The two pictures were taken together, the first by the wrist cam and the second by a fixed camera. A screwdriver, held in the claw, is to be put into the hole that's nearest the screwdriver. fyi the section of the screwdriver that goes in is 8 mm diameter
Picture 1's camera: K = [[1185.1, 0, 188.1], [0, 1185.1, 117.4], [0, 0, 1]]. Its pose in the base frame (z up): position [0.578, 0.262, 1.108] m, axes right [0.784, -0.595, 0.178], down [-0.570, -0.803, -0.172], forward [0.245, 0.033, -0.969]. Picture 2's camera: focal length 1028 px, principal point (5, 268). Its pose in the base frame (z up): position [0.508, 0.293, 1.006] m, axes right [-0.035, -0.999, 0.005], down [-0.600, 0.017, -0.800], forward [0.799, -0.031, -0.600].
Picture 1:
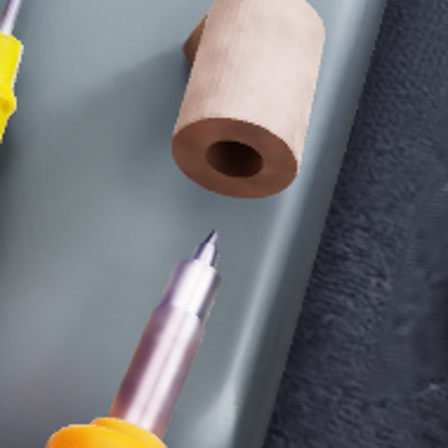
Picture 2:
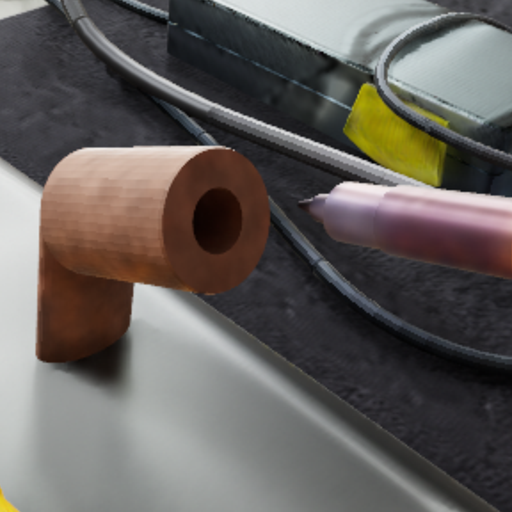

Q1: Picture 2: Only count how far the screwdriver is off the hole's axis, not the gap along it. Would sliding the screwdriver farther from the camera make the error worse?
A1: No
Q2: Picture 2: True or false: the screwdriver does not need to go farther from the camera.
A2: False
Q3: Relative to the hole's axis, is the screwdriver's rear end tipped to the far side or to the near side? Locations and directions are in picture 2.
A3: near side
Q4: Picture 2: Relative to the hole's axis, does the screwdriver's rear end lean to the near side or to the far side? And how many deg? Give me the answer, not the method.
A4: 5.8° to the near side
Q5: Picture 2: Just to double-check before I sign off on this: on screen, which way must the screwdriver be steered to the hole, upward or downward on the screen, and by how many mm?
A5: Downward, 2.9 mm
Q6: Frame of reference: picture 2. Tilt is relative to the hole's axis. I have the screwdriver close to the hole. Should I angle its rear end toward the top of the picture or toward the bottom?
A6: Top
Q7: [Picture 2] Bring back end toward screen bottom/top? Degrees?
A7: Toward screen top, 4.5°
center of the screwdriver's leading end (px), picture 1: (215, 231)
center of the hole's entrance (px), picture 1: (234, 159)
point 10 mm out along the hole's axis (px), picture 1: (221, 209)
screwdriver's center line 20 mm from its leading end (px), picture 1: (169, 344)
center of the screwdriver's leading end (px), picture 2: (300, 204)
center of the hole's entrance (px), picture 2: (217, 221)
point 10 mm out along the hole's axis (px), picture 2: (271, 225)
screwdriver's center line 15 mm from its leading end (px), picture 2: (391, 219)
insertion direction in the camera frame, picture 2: [-0.53, -0.09, 0.84]
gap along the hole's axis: 16.5 mm
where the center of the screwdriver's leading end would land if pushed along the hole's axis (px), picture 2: (208, 199)
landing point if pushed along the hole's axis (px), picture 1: (236, 146)
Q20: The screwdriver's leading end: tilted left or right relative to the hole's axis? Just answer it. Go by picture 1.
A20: right
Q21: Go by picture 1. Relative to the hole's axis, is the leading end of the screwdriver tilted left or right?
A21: right
